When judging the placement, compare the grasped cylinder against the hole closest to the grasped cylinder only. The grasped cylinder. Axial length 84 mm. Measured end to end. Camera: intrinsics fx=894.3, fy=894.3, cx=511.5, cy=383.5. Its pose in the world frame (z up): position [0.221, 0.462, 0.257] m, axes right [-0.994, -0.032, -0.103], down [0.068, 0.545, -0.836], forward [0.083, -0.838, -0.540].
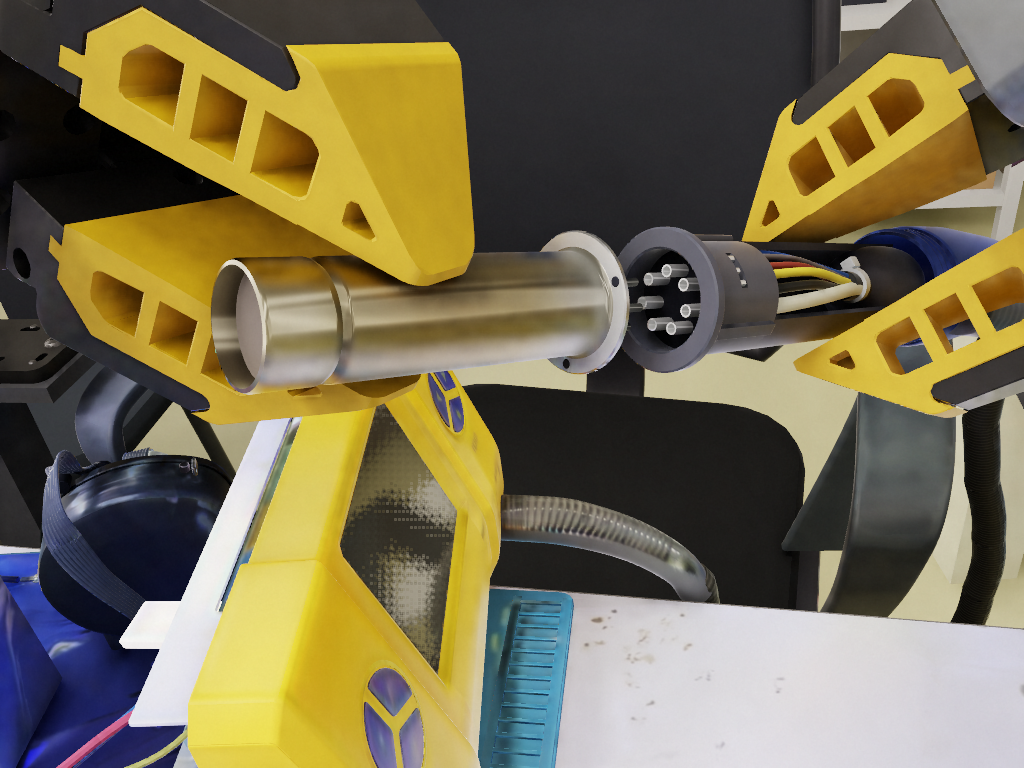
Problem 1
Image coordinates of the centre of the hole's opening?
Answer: [658, 300]
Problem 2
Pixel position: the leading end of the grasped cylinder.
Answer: [620, 299]
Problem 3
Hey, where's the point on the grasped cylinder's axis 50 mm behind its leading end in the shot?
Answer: [424, 313]
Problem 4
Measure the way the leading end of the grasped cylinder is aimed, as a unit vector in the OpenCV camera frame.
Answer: [0.77, -0.11, 0.63]
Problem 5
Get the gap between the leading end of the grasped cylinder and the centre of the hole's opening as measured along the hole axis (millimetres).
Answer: 2.9 mm
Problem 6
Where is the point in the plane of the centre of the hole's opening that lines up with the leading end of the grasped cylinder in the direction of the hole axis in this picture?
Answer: [629, 299]
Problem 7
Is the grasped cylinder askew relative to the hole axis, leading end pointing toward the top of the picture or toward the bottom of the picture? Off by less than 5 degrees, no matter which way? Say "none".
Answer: none
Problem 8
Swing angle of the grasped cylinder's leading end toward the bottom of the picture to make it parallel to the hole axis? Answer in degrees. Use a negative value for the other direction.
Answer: 0
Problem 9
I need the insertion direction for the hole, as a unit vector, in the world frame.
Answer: [-0.73, -0.60, -0.33]
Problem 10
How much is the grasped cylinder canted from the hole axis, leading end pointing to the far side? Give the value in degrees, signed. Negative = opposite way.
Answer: 1
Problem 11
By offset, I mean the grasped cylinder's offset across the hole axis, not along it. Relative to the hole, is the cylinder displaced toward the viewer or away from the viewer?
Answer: Away from the viewer
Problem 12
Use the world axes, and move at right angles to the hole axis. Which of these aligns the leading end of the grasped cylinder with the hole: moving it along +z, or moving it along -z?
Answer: +z
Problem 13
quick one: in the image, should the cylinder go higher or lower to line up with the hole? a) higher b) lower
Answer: b
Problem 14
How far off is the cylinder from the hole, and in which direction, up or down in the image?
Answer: 0.6 mm up
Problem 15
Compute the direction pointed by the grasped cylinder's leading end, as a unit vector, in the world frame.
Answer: [-0.72, -0.62, -0.33]
